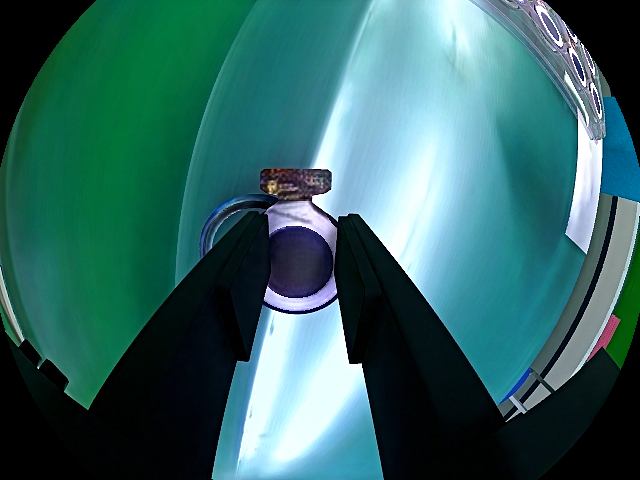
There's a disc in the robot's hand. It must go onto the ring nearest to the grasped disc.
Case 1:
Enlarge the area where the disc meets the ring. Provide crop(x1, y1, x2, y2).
crop(80, 60, 460, 440)
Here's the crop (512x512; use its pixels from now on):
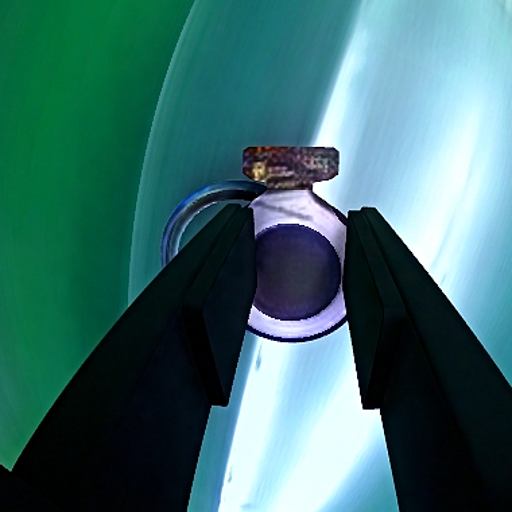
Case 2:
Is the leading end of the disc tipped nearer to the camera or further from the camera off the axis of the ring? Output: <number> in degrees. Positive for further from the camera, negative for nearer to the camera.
1
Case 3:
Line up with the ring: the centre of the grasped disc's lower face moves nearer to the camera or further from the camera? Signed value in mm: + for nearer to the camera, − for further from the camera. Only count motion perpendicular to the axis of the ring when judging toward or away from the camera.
-10.4
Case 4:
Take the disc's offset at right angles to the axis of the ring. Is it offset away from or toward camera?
Toward
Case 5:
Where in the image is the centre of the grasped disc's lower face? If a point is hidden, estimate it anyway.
(289, 247)
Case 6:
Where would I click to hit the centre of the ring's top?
(235, 265)
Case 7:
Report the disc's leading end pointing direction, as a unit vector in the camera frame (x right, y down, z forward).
[-0.05, -0.24, 0.97]
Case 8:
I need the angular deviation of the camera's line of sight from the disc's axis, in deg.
15°
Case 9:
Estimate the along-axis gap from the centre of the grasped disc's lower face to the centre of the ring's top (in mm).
5.2 mm
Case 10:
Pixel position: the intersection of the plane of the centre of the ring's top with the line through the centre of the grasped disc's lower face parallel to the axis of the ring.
(289, 242)
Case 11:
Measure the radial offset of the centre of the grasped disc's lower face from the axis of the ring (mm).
17.5 mm
